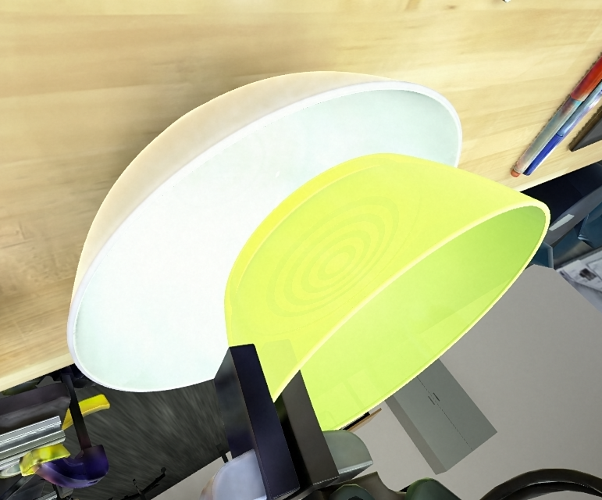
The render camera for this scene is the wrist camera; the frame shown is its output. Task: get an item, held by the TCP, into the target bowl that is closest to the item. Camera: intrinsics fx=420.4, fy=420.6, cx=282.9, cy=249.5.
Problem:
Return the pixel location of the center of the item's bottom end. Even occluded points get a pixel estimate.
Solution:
(325, 250)
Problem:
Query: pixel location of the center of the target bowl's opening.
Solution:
(292, 271)
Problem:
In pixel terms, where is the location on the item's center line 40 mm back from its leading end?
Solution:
(393, 327)
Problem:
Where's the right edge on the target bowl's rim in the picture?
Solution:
(457, 152)
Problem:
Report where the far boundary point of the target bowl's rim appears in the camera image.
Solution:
(330, 315)
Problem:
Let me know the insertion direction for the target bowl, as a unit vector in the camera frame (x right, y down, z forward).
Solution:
[-0.51, -0.73, 0.46]
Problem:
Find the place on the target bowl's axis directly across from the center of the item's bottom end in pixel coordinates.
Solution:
(299, 283)
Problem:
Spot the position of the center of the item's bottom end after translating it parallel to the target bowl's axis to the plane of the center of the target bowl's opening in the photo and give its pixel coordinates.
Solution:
(316, 238)
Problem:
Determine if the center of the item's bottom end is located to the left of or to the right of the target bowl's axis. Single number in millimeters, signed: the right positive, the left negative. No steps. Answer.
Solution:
16
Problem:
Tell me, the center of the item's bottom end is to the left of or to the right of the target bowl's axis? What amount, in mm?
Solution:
Right, 16 mm
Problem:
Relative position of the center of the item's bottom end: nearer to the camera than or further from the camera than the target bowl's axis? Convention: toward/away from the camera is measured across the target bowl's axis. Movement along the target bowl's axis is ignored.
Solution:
Nearer
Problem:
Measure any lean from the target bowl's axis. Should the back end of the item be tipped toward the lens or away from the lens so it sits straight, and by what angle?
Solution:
Away from the lens, 5°
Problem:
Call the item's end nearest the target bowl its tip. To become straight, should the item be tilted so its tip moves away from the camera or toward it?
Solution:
It should be tilted so its tip moves toward the camera.
